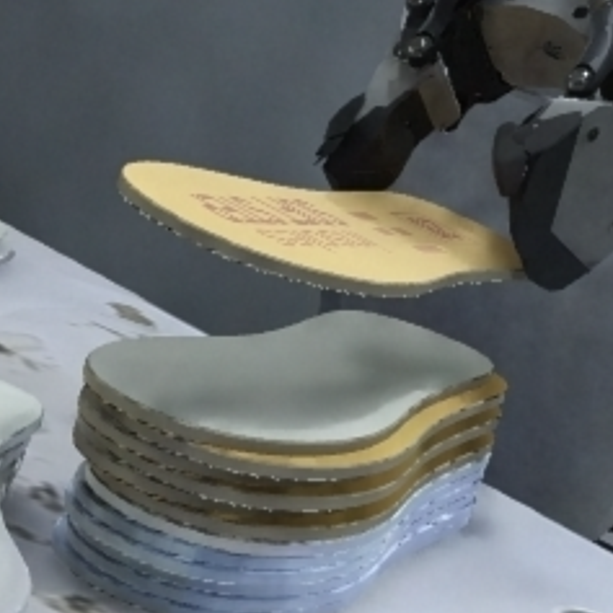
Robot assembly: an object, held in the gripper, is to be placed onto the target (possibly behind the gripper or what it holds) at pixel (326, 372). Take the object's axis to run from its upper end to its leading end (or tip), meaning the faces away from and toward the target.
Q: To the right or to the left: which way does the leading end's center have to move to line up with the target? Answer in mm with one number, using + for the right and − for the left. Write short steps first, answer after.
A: Leading end at (361, 245), target at (326, 372)
Gap along the axis ≈ 39.0 mm
Pushed straight on, it lands at (323, 371)
Its miss has a component of 3.3 px to the left
Scale that way ≈ 3.47 px/mm
Offset = 3.3 / 3.47 = 1.0 mm
So: 1.0
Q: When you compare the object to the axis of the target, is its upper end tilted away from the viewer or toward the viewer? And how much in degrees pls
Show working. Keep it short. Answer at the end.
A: If it were straight, the object would be seen about 78° from end-on
It's seen about 80° from end-on
Its upper end leans 80 - 78 = 2° away from the viewer, so its leading end points toward the viewer
So: Away, 2°
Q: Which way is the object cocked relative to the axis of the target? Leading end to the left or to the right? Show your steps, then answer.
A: Leading end at (361, 245)
10 mm back along its center line: (374, 213)
If it were straight, that would be at (371, 212)
The difference has a component of 3.4 px to the right
At about 3.53 px/mm, that's 3.4 / 3.53 = 1.0 mm
Its upper end leans asin(1.0 / 10) = 6° that way, so its leading end points to the left
So: Left
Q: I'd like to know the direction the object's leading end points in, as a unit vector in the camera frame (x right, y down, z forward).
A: [-0.41, 0.89, 0.22]
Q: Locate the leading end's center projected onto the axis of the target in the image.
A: (364, 246)
